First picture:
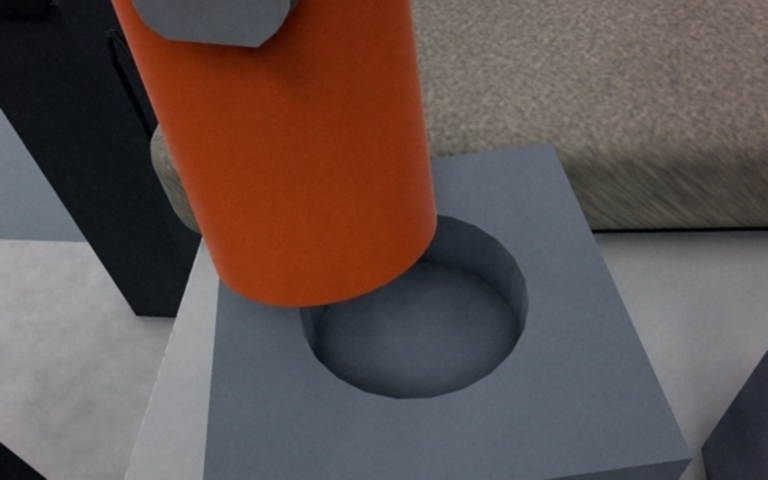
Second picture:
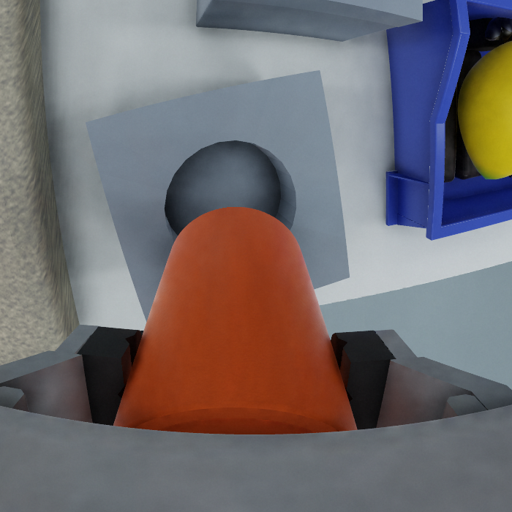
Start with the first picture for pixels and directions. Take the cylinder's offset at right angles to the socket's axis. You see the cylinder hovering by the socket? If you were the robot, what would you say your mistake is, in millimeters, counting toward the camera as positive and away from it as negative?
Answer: -7 mm
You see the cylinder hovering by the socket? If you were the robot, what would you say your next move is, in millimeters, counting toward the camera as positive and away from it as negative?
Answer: +7 mm
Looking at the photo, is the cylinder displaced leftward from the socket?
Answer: Yes
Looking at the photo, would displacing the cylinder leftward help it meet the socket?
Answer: No
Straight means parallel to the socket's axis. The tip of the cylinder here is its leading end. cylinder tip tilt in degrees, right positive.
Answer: 2
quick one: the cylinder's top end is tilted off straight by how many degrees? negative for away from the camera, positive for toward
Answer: -13°
